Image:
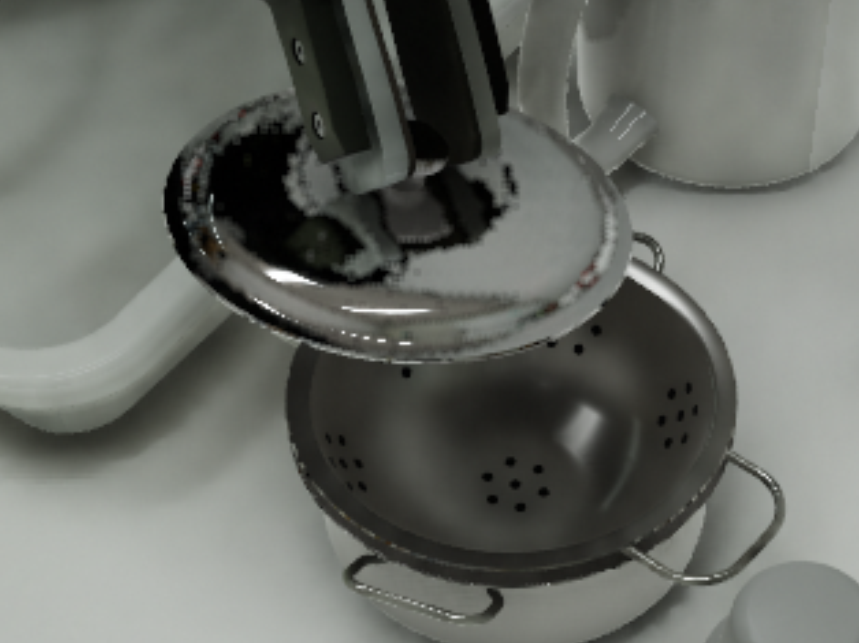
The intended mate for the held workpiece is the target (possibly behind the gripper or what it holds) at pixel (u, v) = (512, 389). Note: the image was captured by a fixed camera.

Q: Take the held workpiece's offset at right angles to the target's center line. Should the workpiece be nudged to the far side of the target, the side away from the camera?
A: No
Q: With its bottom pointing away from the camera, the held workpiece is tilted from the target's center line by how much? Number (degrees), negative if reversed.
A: -8
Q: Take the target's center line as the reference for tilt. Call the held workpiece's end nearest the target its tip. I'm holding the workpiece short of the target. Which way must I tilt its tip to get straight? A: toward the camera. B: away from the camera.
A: B
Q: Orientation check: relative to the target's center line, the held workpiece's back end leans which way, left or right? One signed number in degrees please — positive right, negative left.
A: +8
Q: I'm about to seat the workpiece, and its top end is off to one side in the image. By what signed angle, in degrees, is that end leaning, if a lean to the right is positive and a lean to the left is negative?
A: 8°
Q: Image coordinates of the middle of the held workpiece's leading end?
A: [401, 215]
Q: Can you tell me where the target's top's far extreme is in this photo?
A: [500, 229]
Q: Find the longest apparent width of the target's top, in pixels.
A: 453
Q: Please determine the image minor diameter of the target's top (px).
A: 339
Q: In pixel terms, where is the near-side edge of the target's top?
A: [526, 571]
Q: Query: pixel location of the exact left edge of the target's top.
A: [283, 400]
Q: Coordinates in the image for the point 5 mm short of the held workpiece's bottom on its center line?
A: [403, 195]
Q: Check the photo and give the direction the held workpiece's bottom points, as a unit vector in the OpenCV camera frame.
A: [-0.15, 0.68, 0.71]
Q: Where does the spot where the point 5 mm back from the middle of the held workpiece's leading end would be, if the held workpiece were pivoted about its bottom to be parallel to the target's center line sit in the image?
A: [400, 197]
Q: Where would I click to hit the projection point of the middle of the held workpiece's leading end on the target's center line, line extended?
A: [508, 253]
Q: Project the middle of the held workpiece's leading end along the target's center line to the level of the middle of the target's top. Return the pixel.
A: [413, 352]
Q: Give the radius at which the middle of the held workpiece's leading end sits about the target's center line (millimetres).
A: 24.8
